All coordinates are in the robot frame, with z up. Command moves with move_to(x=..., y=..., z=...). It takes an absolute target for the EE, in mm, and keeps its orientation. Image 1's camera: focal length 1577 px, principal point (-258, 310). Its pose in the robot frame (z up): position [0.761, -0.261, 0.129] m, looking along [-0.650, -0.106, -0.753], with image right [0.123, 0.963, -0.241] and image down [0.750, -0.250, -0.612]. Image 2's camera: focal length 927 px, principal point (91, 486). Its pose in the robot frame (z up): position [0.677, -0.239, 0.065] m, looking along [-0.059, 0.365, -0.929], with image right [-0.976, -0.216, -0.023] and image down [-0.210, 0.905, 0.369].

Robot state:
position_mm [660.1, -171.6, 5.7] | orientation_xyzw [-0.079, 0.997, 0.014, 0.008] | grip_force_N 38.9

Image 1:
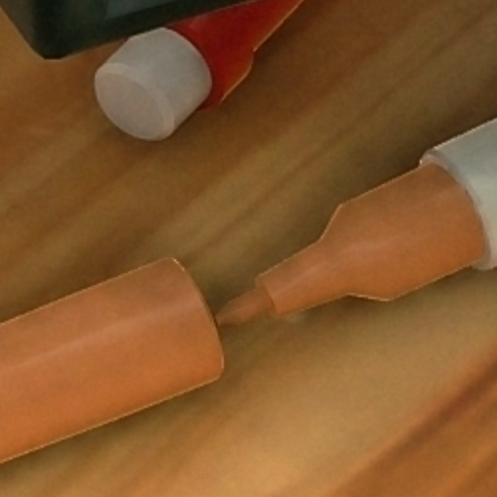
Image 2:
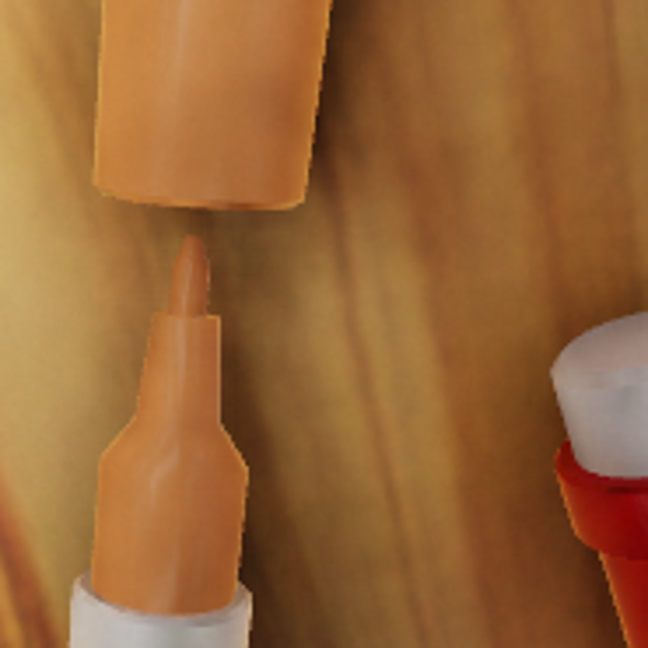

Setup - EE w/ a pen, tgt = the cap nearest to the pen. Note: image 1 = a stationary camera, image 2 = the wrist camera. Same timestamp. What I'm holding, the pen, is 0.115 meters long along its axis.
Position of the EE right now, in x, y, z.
[660.1, -171.6, 5.7]

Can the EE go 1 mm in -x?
move_to(x=659.1, y=-171.6, z=5.7)

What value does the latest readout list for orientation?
[-0.079, 0.997, 0.014, 0.008]
